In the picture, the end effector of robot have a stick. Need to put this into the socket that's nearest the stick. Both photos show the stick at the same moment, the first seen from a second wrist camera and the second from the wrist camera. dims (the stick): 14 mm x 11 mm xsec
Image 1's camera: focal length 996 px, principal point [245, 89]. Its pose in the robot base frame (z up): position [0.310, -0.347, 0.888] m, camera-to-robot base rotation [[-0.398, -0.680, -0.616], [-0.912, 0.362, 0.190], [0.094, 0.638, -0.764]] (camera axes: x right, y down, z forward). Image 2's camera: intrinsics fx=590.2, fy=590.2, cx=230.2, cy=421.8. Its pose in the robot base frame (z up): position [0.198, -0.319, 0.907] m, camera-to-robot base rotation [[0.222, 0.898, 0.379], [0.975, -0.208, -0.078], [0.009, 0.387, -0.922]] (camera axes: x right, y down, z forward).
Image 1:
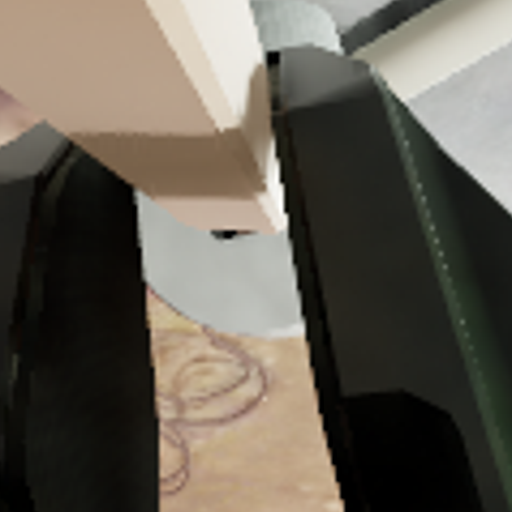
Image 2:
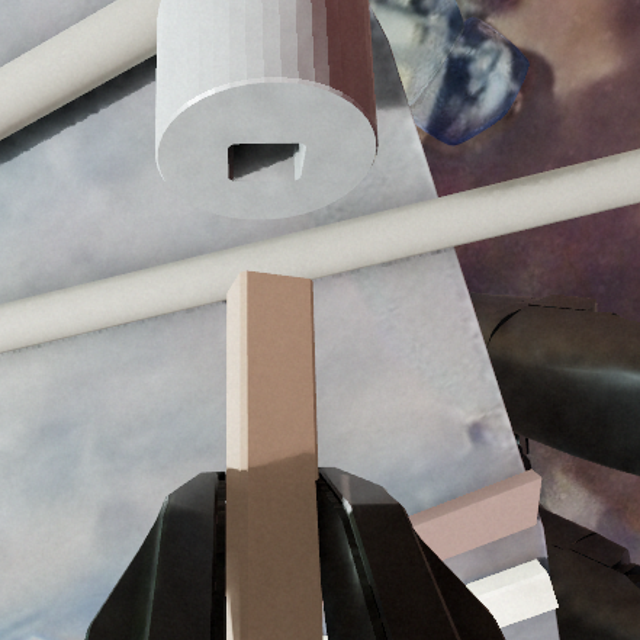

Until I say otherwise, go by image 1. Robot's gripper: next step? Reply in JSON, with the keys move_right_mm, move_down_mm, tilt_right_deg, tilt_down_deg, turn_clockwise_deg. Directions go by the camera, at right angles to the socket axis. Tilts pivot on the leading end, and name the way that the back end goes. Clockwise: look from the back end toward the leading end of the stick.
{"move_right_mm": -1.0, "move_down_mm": -3.9, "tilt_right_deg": -1, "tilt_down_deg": -1, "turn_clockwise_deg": -16}

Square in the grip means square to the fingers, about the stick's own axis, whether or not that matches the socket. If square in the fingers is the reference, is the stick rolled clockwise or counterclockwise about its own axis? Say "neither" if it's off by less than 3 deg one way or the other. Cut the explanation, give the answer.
clockwise
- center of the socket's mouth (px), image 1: [251, 195]
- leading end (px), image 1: [236, 190]
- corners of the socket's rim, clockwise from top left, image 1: [198, 169], [289, 149], [305, 222], [212, 242]
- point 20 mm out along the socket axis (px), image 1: [236, 173]
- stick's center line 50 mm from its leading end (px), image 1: [179, 106]
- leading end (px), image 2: [269, 287]
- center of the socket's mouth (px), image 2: [265, 163]
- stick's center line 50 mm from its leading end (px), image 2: [272, 559]
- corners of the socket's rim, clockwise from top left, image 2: [227, 144], [307, 142], [300, 180], [228, 181]
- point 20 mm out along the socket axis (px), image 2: [267, 254]
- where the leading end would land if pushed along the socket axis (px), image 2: [265, 150]
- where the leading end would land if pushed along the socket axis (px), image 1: [257, 219]
